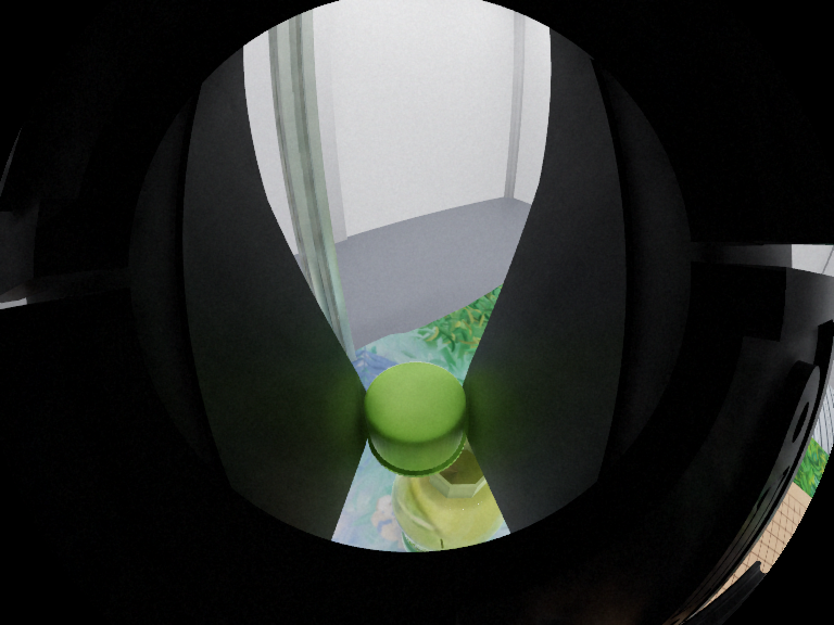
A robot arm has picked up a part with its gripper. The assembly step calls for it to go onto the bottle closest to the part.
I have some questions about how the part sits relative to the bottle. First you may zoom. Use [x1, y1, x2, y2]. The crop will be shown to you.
[310, 320, 530, 540]
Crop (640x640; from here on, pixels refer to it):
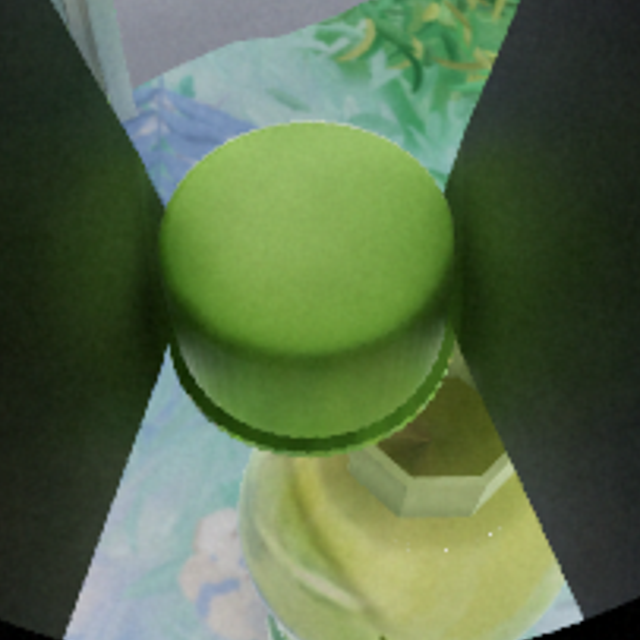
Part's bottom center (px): [311, 325]
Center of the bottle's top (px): [444, 402]
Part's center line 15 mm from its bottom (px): [307, 252]
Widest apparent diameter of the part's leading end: 286 px
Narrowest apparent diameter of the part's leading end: 244 px
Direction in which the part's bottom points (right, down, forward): [0.03, 0.79, 0.61]
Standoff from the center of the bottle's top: 22.7 mm
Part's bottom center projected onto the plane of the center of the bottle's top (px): [313, 402]
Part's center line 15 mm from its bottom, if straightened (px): [310, 255]

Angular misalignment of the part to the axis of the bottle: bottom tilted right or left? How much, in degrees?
Right, 1 degree

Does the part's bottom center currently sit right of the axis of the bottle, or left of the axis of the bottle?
Left

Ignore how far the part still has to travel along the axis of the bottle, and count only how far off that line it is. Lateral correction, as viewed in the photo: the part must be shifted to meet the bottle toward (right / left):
Right
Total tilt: 2 degrees
